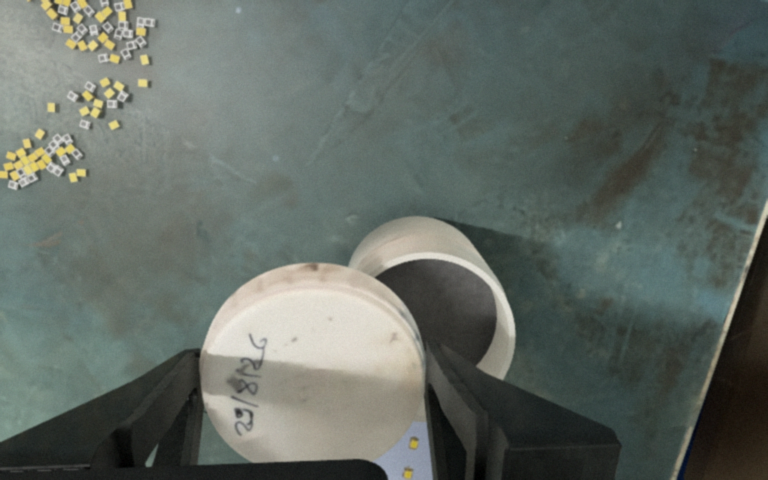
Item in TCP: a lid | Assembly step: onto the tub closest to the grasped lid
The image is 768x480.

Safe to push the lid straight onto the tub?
Not yet. Swing the lid's back end 4° left and 12° toward the camera, pivoting on its leading end. Shift the lid 32.9 mm right and 4.1 mm toward the camera. Then guide it straight on.
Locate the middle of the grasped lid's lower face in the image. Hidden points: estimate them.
(314, 359)
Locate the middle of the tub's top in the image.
(427, 339)
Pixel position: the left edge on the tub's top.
(337, 337)
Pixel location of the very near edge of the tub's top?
(429, 251)
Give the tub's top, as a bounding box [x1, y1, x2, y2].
[338, 252, 514, 422]
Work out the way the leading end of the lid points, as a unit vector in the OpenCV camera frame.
[-0.07, -0.39, 0.92]
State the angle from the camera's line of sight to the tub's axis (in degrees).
19°
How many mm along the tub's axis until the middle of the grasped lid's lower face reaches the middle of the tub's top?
7.9 mm
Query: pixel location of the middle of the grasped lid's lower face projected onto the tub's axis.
(428, 347)
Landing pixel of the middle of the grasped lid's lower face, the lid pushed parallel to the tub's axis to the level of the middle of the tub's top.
(316, 350)
